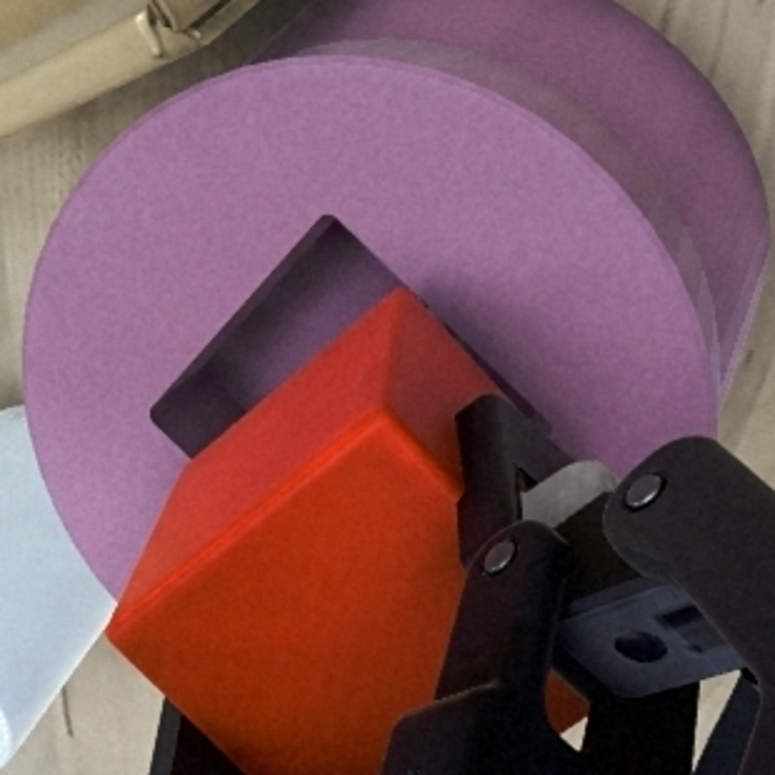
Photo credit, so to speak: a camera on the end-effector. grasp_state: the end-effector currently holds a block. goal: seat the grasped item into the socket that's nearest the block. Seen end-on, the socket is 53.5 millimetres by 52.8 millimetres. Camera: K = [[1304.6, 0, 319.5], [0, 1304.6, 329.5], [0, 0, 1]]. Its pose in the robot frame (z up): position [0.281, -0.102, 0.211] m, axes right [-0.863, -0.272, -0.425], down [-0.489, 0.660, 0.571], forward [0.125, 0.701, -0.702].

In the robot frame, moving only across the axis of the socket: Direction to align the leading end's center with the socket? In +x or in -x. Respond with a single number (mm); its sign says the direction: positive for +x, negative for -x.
+13.0
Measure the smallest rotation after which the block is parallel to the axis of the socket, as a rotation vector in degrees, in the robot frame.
[-3, 9, 4]
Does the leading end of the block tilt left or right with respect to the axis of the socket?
Left
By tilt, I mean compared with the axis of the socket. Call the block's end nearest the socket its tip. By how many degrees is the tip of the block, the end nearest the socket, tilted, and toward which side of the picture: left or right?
11° to the left
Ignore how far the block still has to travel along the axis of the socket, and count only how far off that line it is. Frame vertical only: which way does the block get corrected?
Toward the top
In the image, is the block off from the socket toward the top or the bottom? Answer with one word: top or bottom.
bottom
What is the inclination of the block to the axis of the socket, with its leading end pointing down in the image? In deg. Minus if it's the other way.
-1
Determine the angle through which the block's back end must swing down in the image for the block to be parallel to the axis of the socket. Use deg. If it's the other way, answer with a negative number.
-1
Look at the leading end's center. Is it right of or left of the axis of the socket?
Right
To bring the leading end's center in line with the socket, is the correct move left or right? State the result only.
Left
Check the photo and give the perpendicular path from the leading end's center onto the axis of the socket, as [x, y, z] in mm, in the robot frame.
[13.0, -1.8, -0.7]
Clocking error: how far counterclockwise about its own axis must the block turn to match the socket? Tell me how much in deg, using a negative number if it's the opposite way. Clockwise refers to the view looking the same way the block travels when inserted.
+7
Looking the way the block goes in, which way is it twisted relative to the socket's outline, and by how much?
Clockwise, 7°
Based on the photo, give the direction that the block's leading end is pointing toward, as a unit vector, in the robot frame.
[0.18, 0.42, -0.89]
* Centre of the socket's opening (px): (341, 421)
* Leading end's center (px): (390, 484)
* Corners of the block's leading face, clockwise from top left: (180, 467), (403, 280), (607, 502), (378, 668)
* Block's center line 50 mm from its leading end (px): (367, 647)
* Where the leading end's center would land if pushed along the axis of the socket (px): (401, 467)
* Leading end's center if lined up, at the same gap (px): (328, 437)
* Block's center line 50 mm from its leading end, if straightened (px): (298, 632)
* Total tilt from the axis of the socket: 11°
